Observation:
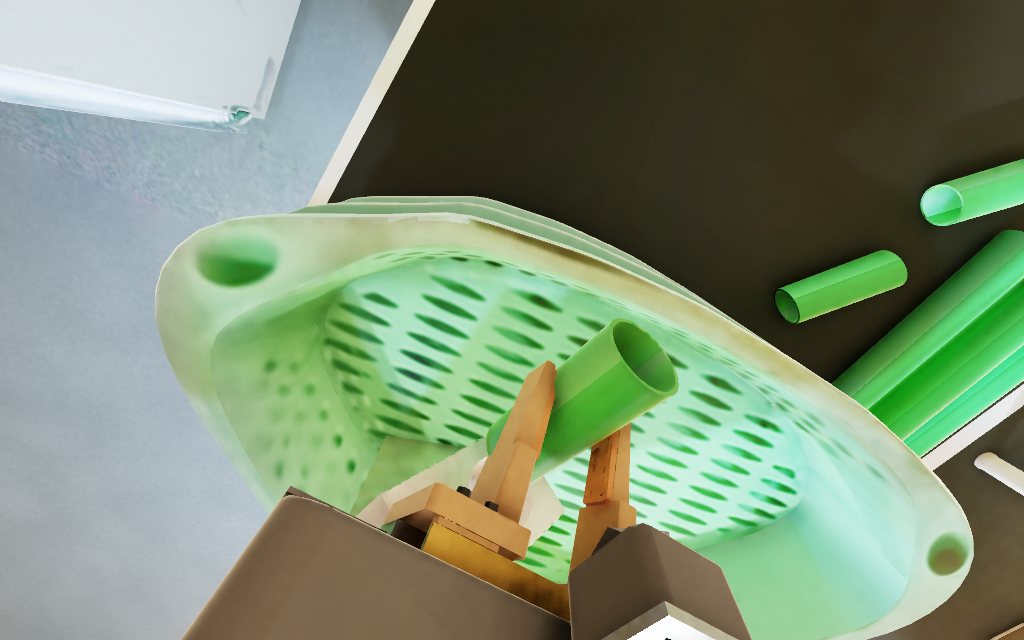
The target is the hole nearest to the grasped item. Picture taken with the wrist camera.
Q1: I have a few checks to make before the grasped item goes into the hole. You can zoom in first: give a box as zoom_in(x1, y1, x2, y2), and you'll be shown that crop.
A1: zoom_in(410, 310, 670, 570)
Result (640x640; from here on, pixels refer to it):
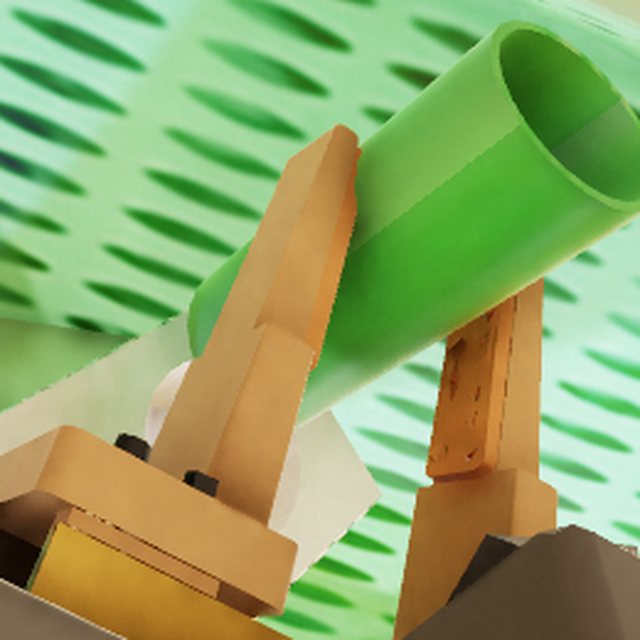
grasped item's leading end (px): x=260, y=344
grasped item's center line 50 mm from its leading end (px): x=447, y=206
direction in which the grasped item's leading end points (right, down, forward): [-0.55, 0.60, 0.58]
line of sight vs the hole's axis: 37°
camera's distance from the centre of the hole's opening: 18.7 cm
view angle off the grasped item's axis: 43°
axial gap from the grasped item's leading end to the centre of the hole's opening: 15 mm
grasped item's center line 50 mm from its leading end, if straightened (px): x=449, y=212
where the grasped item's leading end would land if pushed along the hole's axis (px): x=215, y=376
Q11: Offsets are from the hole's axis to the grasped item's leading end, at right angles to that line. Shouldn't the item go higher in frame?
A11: No
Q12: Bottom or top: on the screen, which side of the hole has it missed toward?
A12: top
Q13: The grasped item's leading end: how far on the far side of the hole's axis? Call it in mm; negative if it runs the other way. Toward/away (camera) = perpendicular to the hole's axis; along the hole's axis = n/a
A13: 6
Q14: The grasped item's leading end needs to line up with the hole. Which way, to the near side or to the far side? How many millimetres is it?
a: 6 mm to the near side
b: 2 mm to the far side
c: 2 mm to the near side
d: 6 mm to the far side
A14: a
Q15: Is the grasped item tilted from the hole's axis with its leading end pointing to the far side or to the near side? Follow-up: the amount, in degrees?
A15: near side, 1°
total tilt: 1°
